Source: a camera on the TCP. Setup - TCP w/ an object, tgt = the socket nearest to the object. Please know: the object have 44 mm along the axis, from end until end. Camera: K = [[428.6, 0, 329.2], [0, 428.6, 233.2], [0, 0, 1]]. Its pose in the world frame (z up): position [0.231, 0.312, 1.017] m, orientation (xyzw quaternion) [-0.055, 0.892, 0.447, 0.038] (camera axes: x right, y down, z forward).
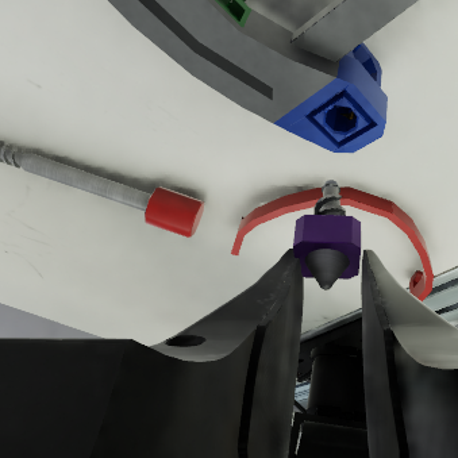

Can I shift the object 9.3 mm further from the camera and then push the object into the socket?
Not yet. That move goes the wrong way. Tilt the object's tail end 4.3° to the left, pivoting on its leading end. Move the object 9.3 mm nearer to the camera. Then push it straight in.
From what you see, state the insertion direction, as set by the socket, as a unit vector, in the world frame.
[0.00, 0.00, -1.00]
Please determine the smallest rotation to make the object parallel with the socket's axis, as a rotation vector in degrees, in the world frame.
[-1, 4, 0]
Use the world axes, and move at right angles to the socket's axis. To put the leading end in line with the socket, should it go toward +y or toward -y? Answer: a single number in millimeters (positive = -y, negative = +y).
9.3
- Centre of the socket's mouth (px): [340, 120]
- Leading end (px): [331, 184]
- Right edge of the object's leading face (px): [339, 185]
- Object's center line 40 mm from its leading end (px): [326, 277]
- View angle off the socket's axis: 38.5°
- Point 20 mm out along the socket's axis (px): [335, 156]
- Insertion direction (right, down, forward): [0.12, -0.79, 0.60]
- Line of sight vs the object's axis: 46.2°
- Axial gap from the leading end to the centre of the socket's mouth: 25.2 mm
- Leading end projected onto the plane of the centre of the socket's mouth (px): [338, 139]
